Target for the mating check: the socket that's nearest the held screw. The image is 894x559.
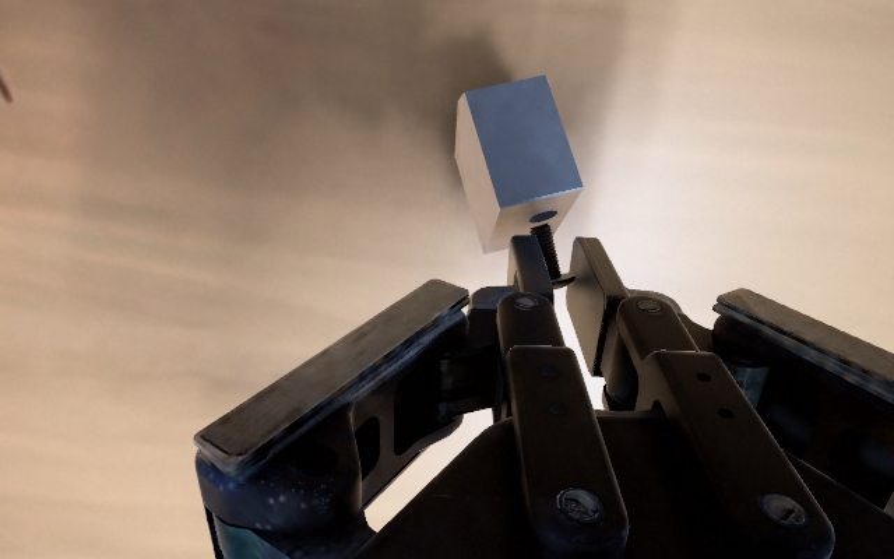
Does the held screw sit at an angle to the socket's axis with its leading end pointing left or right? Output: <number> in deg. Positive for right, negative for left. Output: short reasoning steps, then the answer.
Leading end at (539, 225)
10 mm back along its center line: (547, 259)
If it were straight, that would be at (549, 258)
The difference has a component of 3.3 px left
At about 3.66 px/mm, that's 3.3 / 3.66 = 0.9 mm
Its rear end leans asin(0.9 / 10) = 5° that way, so its leading end points right
Answer: +5
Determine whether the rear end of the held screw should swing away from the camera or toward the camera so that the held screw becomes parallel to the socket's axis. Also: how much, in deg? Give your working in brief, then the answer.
If it were straight, the held screw would be seen about 74° from end-on
It's seen about 92° from end-on
Its rear end leans 92 - 74 = 18° away from the camera, so its leading end points toward the camera
Answer: Toward, 18°
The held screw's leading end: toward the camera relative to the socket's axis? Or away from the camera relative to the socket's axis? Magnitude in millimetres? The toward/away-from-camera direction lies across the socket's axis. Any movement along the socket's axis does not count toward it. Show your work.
Leading end at (539, 225), socket at (543, 216)
Gap along the axis ≈ 3.1 mm
Pushed straight in, it lands at (536, 214)
Its miss has a component of 4.1 px toward the camera
Scale that way ≈ 1.03 px/mm
Offset = 4.1 / 1.03 = 4.0 mm
Answer: Toward, 4.0 mm
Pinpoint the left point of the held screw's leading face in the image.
(528, 227)
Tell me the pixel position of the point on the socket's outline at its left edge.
(528, 221)
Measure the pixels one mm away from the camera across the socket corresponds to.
1.0
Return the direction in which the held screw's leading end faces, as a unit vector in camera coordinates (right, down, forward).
[-0.23, -0.97, -0.10]
